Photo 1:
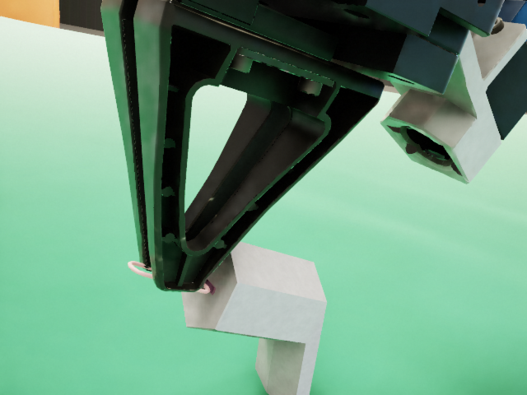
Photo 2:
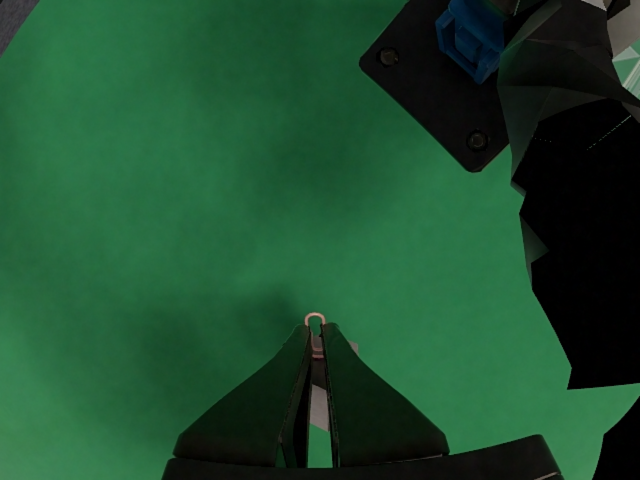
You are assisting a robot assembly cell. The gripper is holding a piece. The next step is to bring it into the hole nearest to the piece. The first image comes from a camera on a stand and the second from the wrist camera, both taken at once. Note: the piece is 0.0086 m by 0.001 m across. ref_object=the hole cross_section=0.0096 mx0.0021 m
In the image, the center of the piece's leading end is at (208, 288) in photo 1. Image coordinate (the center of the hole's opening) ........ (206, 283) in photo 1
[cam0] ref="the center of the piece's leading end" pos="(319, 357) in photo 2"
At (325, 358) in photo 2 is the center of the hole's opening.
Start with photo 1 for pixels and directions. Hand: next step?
Tilt the piece's tail end 4 deg down in the image, pivoting on its leading end. Move the piece 1 mm up in the image and 2 mm away from the camera. Then push it straight in.
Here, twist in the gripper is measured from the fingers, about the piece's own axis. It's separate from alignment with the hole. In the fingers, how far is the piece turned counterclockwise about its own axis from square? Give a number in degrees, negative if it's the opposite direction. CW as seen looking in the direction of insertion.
0
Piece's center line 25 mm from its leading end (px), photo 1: (138, 267)
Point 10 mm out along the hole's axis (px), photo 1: (179, 277)
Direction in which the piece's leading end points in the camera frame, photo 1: [0.72, 0.33, 0.61]
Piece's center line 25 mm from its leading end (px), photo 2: (316, 319)
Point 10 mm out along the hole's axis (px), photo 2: (324, 343)
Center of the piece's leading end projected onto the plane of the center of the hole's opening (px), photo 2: (319, 358)
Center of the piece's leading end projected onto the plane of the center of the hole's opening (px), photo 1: (209, 288)
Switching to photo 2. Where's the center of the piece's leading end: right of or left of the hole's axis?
Left
